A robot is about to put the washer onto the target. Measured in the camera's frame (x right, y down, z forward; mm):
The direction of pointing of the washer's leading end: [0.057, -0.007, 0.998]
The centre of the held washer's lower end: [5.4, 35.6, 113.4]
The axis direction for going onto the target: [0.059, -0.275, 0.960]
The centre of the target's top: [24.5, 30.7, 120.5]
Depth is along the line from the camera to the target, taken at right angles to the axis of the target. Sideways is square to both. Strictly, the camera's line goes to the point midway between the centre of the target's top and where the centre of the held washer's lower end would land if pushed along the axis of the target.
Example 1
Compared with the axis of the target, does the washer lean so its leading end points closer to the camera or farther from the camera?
Farther
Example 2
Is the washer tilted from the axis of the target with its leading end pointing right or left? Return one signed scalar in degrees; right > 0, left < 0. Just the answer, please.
-2.1
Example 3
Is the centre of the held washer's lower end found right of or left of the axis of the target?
Left
